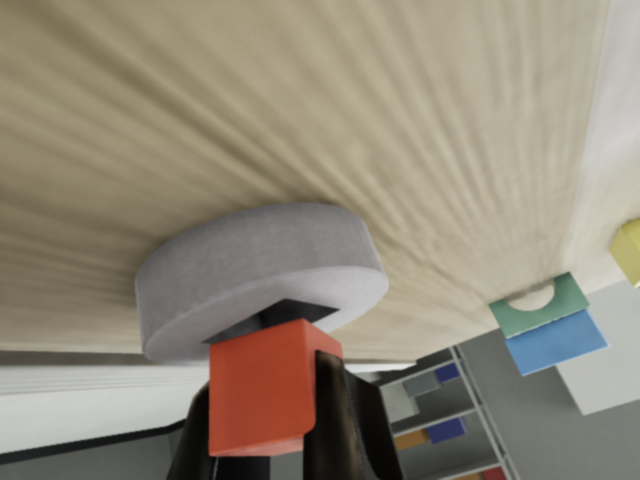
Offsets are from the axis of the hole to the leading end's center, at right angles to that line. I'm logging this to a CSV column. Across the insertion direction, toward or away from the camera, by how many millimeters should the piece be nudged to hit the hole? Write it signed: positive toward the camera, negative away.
1.7
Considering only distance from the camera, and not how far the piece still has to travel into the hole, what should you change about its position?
Move it closer to the camera
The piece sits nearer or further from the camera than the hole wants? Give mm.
Further, 1.7 mm.
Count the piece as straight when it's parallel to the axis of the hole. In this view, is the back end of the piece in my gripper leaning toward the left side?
Yes
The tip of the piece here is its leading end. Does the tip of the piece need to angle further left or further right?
Further left
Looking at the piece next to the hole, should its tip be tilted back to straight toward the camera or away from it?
Its tip should be tilted back toward the camera.
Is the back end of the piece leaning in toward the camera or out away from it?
toward
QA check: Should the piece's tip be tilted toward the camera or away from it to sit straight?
The tip should be tilted 5° toward the camera.
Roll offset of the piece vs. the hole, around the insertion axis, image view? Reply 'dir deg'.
cw 10
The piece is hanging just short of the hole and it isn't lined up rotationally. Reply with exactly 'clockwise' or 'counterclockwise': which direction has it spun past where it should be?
clockwise
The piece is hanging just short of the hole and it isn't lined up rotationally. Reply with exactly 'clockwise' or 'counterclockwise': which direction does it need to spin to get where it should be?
counterclockwise
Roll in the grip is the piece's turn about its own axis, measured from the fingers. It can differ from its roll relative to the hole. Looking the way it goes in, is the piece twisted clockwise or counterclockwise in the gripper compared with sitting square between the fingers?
It's twisted clockwise in the gripper.
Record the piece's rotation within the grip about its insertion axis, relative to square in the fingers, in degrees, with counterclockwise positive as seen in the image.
-6°
